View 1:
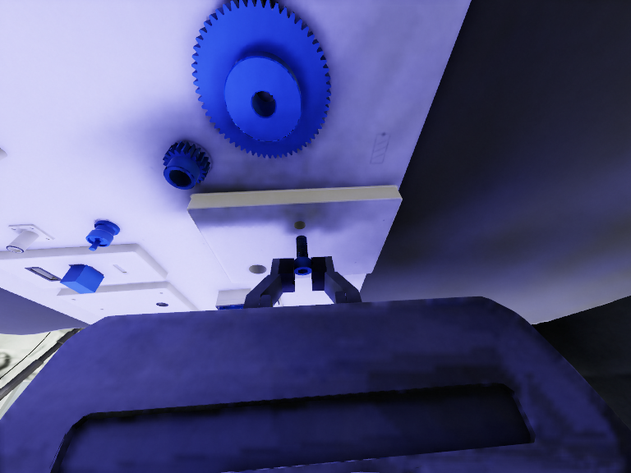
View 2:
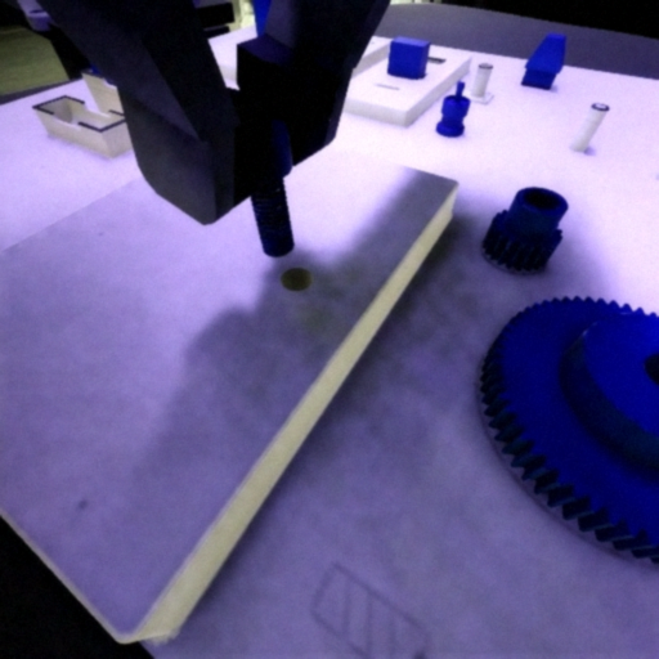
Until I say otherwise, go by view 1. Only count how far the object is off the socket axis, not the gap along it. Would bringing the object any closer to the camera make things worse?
No
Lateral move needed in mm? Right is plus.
-0.7 mm
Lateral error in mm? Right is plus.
0.7 mm
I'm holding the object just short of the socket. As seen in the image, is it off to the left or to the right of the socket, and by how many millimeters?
To the right, 0.7 mm
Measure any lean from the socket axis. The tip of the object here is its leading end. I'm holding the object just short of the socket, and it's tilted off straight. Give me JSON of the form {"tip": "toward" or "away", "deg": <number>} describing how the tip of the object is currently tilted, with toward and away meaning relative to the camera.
{"tip": "toward", "deg": 4}
